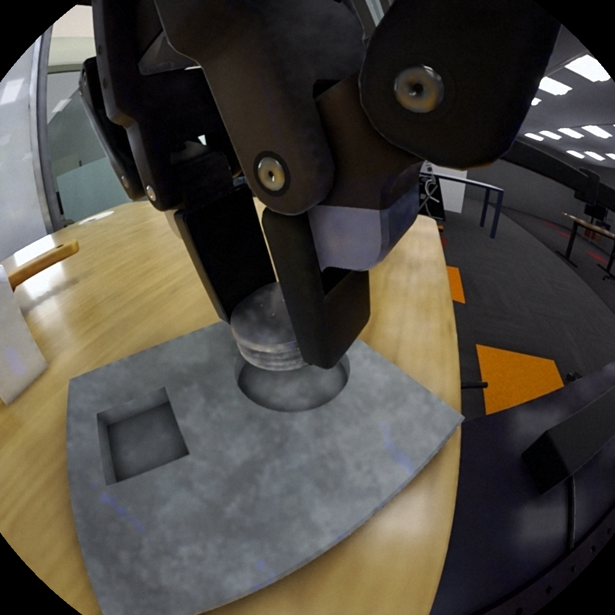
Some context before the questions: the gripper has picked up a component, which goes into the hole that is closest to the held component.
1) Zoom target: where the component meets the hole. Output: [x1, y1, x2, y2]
[190, 230, 400, 440]
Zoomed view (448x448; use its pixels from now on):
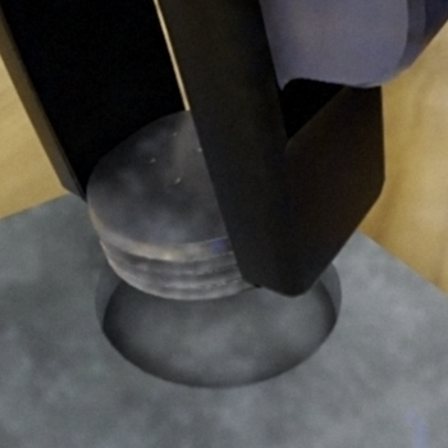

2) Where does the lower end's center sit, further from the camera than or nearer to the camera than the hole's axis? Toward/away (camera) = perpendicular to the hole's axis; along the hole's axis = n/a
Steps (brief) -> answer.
Lower end at (212, 214), hole at (217, 285)
Gap along the axis ≈ 11.8 mm
Pushed straight in, it lands at (214, 276)
Its miss has a component of 9.1 px further from the camera
Scale that way ≈ 4.79 px/mm
Offset = 9.1 / 4.79 = 1.9 mm
=> further

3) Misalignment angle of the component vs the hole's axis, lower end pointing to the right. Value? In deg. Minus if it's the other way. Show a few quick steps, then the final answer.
Lower end at (212, 214)
10 mm back along its center line: (198, 154)
If it were straight, that would be at (209, 152)
The difference has a component of 10.8 px to the left
At about 8.0 px/mm, that's 10.8 / 8.0 = 1.4 mm
Its tail end leans asin(1.4 / 10) = 8° that way, so its lower end points to the right
=> 8
